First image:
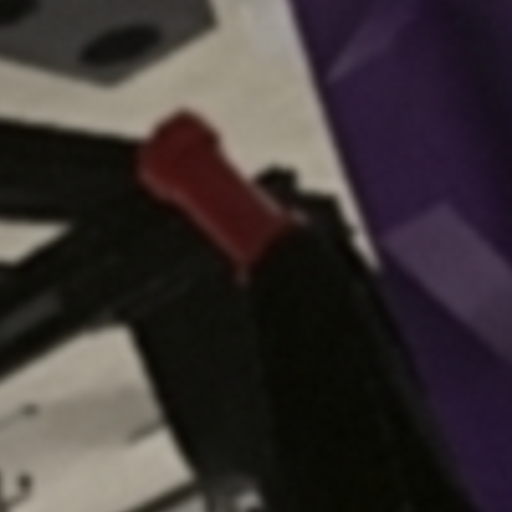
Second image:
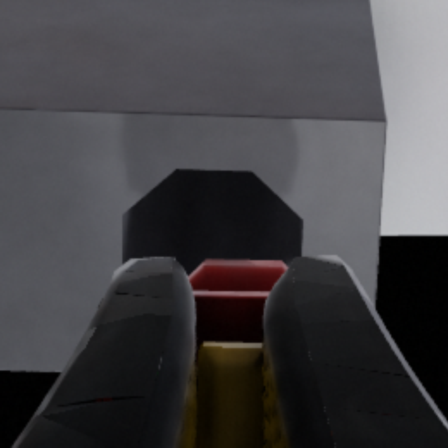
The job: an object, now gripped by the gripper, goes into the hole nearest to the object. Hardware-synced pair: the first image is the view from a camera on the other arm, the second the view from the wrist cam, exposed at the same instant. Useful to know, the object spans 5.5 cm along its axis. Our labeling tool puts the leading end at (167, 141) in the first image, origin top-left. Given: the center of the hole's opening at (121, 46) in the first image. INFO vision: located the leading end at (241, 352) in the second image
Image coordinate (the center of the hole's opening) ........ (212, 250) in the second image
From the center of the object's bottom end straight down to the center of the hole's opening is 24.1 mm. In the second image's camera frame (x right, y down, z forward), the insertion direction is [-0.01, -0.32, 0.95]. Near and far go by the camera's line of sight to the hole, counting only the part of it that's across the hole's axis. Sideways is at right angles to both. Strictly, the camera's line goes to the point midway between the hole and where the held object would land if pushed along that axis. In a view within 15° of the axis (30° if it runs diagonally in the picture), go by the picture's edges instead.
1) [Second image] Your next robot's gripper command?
Tilt the object's back end 27.6° away from the viewer, pivoting on its leading end. Shift the object 0.40 cm to the left and 0.28 cm away from the viewer. Then slide it straight in.
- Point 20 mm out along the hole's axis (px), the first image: (144, 127)
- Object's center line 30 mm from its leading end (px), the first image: (250, 227)
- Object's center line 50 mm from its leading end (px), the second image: (232, 444)
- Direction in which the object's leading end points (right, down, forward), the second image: [-0.02, 0.16, 0.99]
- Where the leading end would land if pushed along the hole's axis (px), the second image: (247, 231)
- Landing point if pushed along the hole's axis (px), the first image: (138, 44)

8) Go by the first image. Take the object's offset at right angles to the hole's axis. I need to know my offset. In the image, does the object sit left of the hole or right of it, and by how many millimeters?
Right of it, 4.3 mm

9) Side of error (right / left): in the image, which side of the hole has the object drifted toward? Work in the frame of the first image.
Right
